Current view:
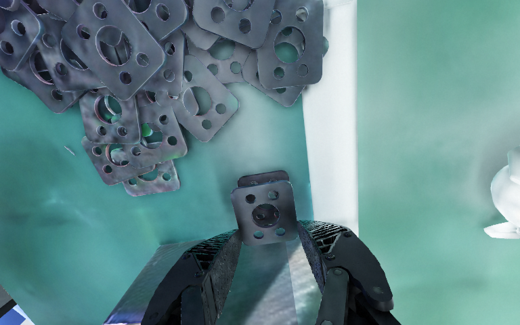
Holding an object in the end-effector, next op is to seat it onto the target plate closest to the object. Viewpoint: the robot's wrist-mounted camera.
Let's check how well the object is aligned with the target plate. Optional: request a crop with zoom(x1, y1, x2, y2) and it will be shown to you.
zoom(200, 120, 330, 250)
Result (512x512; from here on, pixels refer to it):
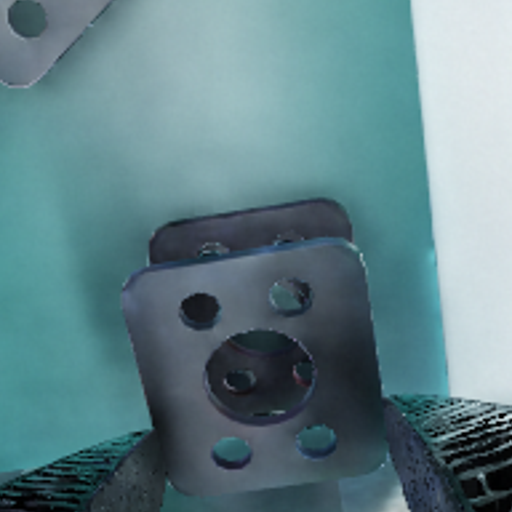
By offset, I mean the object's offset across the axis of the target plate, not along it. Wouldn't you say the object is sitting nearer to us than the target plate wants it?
Yes
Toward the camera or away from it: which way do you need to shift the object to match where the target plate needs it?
Away
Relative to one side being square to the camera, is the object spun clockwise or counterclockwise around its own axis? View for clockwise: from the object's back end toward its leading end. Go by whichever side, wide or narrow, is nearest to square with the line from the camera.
counterclockwise
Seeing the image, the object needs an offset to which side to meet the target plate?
The right
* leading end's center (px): (260, 371)
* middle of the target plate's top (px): (263, 318)
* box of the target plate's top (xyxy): [140, 196, 377, 425]
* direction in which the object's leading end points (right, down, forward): [0.02, -0.31, 0.95]
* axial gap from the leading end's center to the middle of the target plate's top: 2.79 cm
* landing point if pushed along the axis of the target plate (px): (259, 307)
